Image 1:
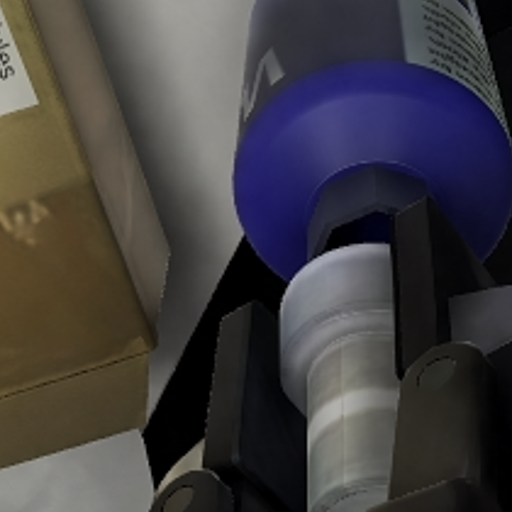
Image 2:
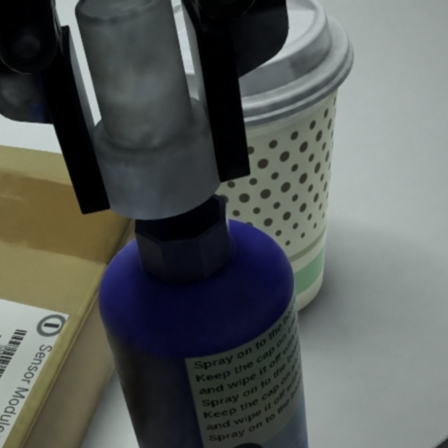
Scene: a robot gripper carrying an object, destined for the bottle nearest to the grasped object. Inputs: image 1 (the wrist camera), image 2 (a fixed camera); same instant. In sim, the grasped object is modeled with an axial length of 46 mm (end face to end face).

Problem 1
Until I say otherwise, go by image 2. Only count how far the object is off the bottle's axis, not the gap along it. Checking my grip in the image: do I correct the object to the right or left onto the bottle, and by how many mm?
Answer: Right, 2.5 mm

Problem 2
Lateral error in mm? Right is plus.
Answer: -2.5 mm

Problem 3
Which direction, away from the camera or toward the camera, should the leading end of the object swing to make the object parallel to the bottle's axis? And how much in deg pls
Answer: 1.1 degrees toward

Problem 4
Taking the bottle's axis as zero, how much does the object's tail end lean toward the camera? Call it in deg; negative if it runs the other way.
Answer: 1.1

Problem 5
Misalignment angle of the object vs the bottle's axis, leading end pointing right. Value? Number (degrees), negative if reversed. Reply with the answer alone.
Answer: 0.8

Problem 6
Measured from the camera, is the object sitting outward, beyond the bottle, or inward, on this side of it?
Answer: Inward
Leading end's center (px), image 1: (371,315)
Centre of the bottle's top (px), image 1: (379,263)
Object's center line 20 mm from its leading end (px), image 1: (375,402)
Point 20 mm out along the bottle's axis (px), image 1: (383,339)
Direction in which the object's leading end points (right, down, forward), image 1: [0.01, -0.61, 0.79]
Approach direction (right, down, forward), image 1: [0.01, -0.59, 0.80]
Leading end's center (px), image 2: (162,181)
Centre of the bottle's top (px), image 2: (179,214)
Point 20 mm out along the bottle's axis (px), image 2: (165,145)
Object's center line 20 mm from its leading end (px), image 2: (145,107)
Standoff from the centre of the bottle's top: 11.2 mm
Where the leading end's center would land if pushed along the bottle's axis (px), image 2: (169,219)
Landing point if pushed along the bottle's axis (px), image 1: (369,274)
